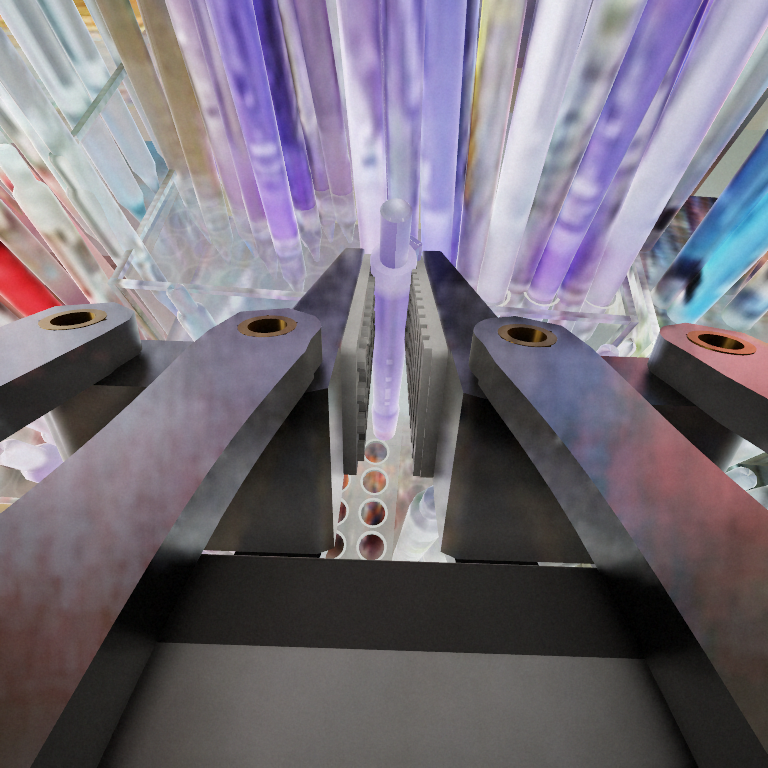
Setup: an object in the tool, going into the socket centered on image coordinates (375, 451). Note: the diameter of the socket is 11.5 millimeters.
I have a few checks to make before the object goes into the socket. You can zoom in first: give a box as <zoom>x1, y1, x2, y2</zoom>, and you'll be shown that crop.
<zoom>340, 380, 440, 480</zoom>
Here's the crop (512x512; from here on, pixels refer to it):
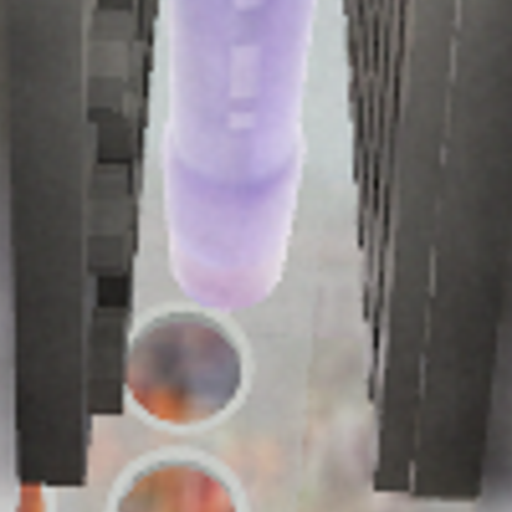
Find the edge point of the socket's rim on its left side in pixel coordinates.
(124, 365)
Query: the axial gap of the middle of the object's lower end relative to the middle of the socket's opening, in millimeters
4 mm
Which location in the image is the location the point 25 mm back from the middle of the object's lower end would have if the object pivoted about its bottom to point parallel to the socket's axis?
(228, 203)
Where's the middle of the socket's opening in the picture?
(183, 366)
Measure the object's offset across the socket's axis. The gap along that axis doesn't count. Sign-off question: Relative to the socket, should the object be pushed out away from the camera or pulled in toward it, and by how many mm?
In toward the camera, 5 mm
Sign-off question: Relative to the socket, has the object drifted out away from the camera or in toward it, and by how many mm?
Out away from the camera, 5 mm
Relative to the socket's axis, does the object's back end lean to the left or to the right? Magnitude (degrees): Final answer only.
0°
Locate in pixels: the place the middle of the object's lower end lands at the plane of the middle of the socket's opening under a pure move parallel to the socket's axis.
(223, 323)
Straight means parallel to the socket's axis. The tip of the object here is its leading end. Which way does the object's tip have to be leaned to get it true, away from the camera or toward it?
Toward
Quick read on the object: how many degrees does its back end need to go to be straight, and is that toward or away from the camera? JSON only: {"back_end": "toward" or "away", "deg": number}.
{"back_end": "away", "deg": 4}
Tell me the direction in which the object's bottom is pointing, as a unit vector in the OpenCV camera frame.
[-0.02, 0.41, 0.91]
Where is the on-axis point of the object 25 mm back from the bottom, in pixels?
(229, 223)
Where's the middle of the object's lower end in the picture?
(224, 307)
